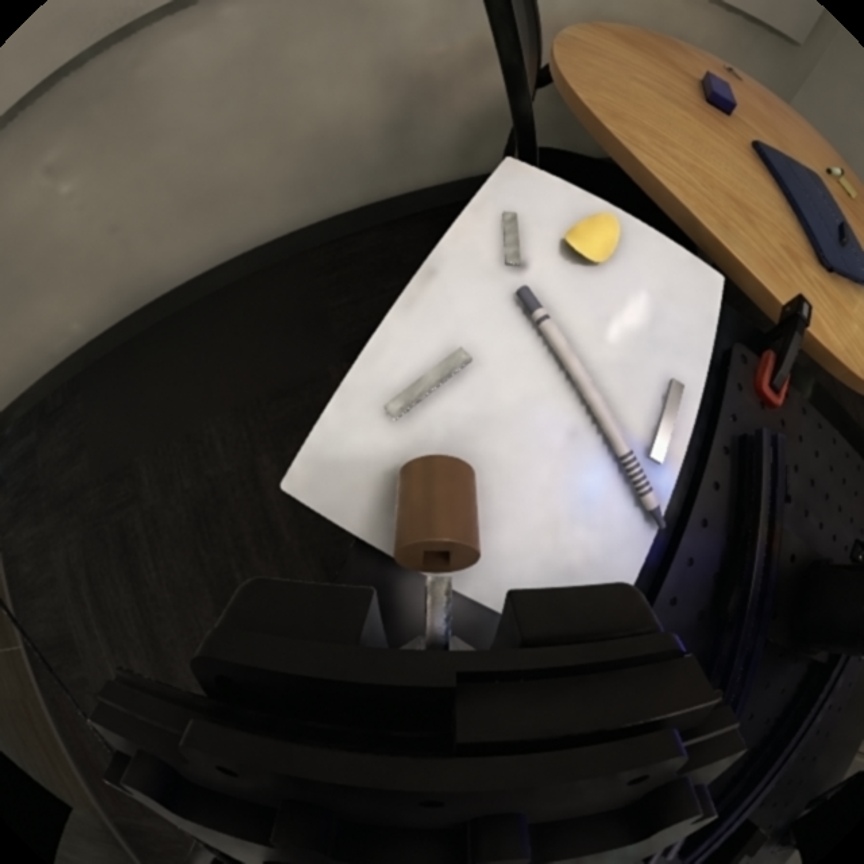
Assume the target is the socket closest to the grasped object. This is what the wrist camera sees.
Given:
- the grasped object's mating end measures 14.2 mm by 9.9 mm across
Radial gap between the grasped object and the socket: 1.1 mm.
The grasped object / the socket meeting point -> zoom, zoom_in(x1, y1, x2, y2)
zoom_in(360, 530, 500, 670)
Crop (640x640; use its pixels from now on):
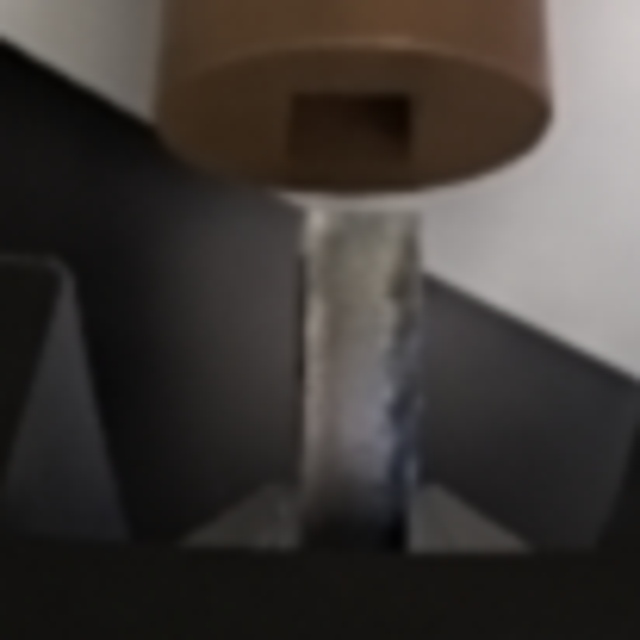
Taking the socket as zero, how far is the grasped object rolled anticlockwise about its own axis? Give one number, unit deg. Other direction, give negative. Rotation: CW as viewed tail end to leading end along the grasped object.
0
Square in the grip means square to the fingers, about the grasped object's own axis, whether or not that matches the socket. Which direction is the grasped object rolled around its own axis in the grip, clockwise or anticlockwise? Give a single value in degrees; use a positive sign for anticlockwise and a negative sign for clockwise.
-3
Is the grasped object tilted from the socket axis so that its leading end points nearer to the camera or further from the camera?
Nearer
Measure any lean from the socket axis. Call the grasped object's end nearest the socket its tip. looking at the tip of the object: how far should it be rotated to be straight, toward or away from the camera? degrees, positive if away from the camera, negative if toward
+16°
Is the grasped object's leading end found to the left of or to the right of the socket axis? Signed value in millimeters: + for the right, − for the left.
0.6
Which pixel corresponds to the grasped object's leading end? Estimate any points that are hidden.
(359, 213)
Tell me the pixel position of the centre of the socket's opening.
(352, 128)
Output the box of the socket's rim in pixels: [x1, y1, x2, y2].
[285, 92, 425, 161]
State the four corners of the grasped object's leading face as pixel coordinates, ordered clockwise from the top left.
(305, 207), (421, 209), (408, 218), (302, 216)
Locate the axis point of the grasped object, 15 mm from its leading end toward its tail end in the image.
(356, 377)
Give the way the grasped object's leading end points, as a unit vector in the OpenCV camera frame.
[0.02, -0.91, 0.41]
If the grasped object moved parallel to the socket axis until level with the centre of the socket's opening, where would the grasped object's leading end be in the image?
(359, 121)
